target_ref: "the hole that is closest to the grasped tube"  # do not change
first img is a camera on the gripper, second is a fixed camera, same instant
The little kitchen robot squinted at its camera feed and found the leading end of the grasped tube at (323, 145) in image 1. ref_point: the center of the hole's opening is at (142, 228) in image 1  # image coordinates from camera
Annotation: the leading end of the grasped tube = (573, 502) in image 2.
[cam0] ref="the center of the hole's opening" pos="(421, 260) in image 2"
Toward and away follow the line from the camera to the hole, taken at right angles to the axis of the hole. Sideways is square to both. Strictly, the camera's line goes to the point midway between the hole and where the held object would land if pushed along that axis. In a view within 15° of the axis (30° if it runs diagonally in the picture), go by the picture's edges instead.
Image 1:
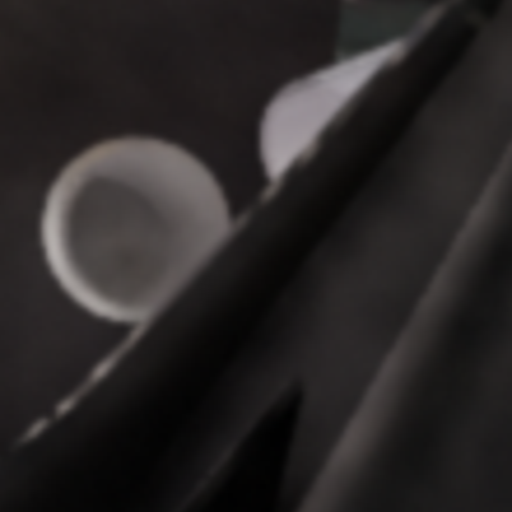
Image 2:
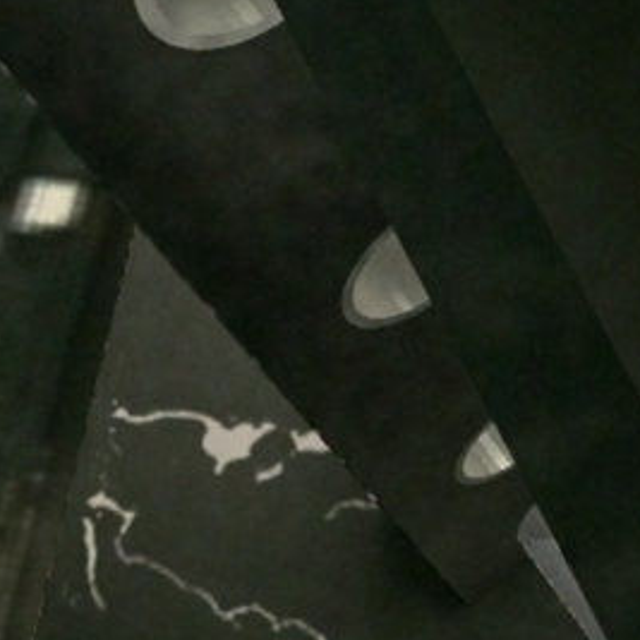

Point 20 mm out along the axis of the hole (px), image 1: (239, 184)
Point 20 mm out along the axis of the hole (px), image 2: (544, 407)
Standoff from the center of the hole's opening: 28.1 mm
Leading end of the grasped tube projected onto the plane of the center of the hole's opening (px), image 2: (401, 290)
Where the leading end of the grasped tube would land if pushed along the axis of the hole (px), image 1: (178, 210)
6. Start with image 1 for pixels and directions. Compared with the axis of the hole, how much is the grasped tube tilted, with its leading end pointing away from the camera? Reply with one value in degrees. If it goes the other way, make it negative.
0.0
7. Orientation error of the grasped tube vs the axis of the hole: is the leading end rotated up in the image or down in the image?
Up
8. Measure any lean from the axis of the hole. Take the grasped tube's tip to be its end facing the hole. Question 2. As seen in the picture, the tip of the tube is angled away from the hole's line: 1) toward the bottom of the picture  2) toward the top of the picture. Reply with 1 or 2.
2
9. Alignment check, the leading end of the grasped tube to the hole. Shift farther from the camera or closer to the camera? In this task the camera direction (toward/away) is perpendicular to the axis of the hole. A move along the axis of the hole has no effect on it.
Closer
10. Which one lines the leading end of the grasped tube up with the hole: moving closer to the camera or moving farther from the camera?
Closer
